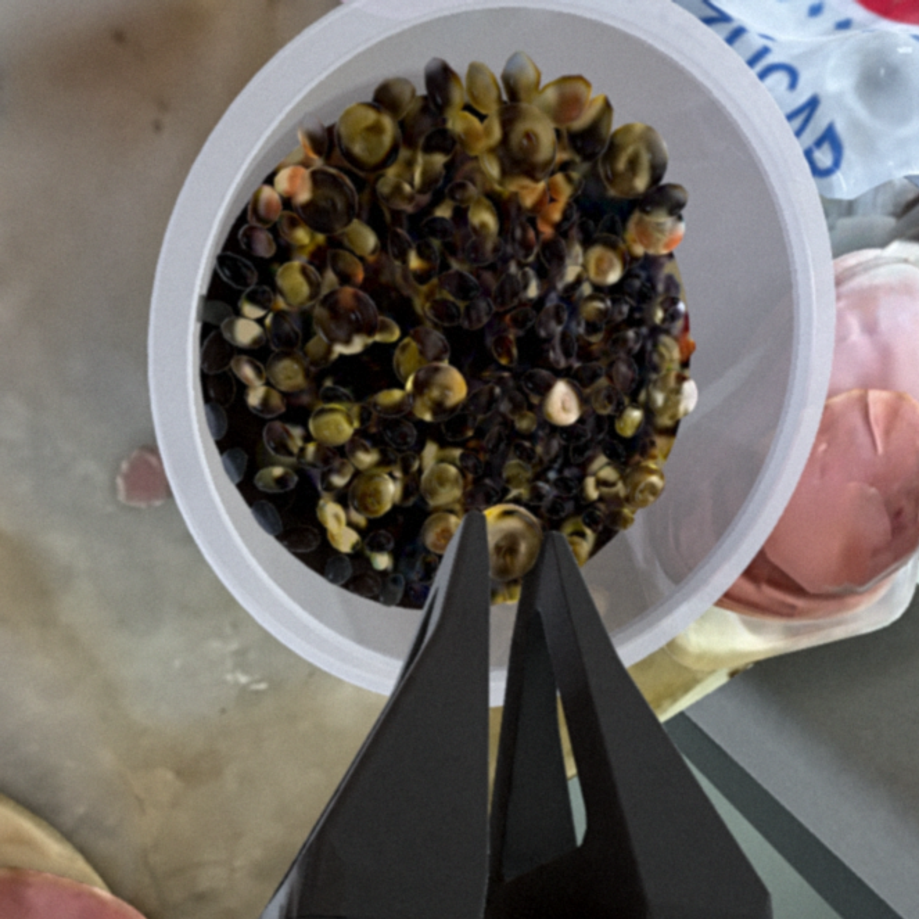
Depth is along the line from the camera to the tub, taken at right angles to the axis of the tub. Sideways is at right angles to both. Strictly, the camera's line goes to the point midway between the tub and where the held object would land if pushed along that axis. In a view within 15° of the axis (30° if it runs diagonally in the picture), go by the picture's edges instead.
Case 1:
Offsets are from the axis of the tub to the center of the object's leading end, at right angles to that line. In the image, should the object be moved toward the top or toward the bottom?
Top
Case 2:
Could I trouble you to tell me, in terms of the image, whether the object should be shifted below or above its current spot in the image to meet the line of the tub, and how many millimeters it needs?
Above, 35.2 mm
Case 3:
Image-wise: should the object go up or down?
Up
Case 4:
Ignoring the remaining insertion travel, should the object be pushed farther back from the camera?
Yes.
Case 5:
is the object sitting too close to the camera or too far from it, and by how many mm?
too close to the camera, 18.4 mm
